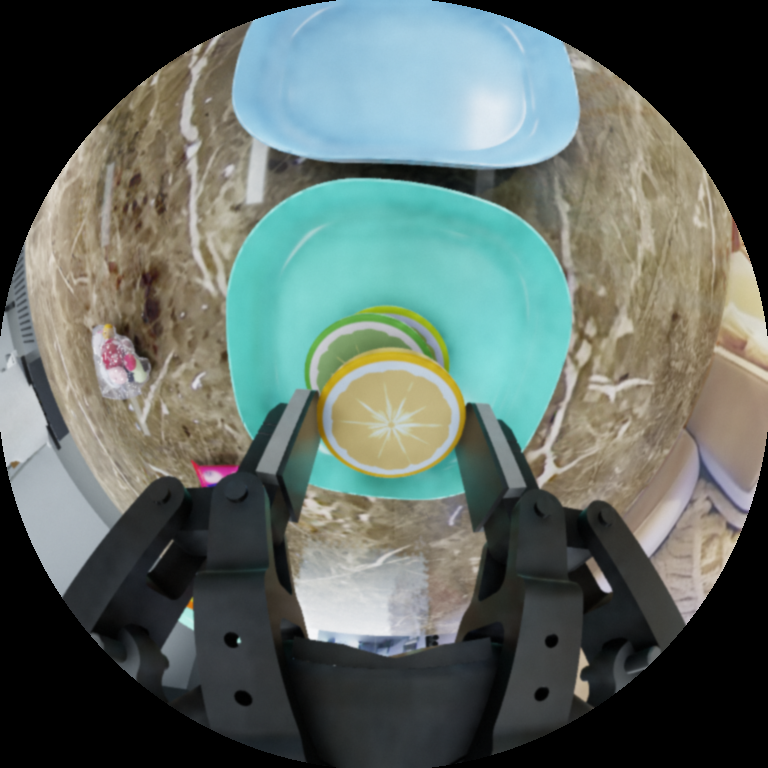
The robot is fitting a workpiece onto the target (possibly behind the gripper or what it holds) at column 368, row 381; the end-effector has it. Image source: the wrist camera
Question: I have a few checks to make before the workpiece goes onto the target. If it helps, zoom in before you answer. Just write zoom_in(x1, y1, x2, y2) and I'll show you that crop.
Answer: zoom_in(270, 230, 550, 510)
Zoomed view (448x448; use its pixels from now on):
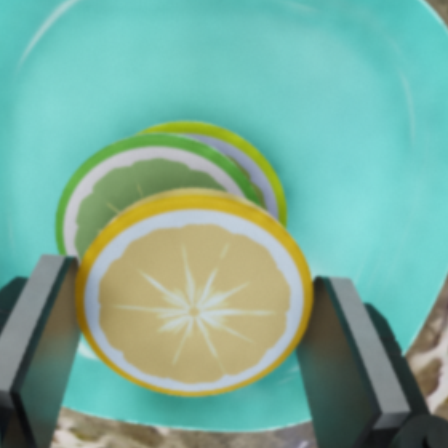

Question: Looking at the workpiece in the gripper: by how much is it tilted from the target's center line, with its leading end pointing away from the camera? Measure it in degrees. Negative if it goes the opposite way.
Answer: 1

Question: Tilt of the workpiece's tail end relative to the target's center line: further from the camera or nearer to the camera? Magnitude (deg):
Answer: 1 degree nearer

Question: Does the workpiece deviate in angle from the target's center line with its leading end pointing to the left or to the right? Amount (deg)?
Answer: 1 degree left

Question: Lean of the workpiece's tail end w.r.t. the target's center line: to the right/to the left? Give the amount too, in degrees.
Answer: 1 degree right
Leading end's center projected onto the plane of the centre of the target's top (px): (193, 270)
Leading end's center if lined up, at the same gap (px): (154, 261)
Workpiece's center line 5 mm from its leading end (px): (193, 304)

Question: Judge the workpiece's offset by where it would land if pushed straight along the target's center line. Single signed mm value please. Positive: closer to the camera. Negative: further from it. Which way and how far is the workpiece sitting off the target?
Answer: -7

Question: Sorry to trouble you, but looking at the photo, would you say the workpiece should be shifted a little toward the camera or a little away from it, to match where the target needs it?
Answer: toward
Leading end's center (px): (193, 291)
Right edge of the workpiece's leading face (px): (299, 297)
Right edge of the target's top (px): (265, 251)
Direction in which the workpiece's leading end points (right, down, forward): [0.00, -0.44, 0.90]
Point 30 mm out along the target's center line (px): (145, 320)
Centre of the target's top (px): (158, 242)
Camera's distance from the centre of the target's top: 9.9 cm

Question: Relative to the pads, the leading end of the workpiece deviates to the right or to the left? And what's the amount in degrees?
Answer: 1 degree left
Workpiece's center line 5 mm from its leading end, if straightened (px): (193, 304)
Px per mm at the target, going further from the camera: 3.8
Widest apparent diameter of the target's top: 213 px
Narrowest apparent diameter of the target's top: 189 px
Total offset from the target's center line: 11 mm
